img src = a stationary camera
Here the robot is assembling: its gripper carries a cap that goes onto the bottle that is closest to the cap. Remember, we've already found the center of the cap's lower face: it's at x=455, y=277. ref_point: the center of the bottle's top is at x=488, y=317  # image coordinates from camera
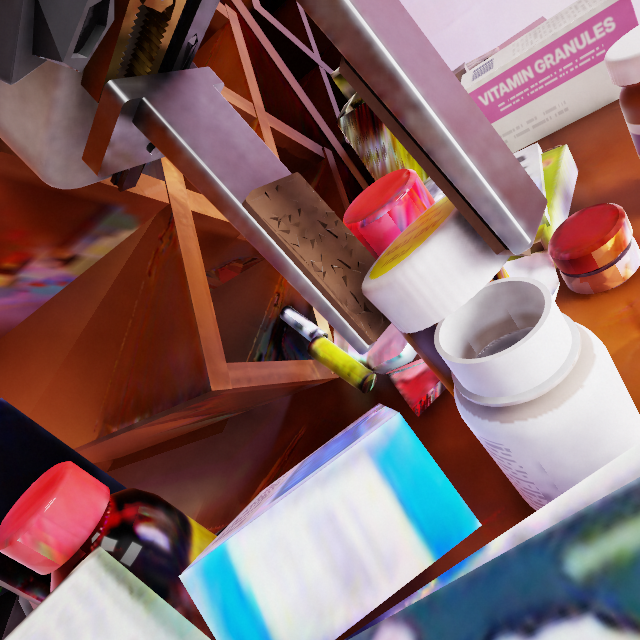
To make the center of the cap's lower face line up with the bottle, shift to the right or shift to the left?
Right

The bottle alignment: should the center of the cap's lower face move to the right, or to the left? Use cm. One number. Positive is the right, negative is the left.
0.16

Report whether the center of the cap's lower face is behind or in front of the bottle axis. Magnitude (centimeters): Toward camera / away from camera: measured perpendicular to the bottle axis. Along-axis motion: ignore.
0.10 cm behind

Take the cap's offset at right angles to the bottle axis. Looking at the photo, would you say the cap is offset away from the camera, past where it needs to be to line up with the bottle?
Yes
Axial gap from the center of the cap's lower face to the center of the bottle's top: 1.47 cm
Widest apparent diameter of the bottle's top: 127 px
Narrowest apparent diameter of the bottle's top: 72 px
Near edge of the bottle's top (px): x=510, y=352
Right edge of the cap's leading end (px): x=517, y=223
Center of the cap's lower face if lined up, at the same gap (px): x=462, y=276
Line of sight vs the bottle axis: 54 degrees

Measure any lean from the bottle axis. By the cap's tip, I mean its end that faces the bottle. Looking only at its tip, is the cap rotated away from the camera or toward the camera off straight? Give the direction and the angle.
Toward the camera, 13°

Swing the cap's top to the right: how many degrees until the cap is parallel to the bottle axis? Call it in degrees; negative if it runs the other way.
10

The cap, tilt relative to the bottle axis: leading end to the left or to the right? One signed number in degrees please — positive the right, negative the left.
10
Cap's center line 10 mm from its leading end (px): x=427, y=249
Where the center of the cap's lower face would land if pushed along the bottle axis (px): x=481, y=319
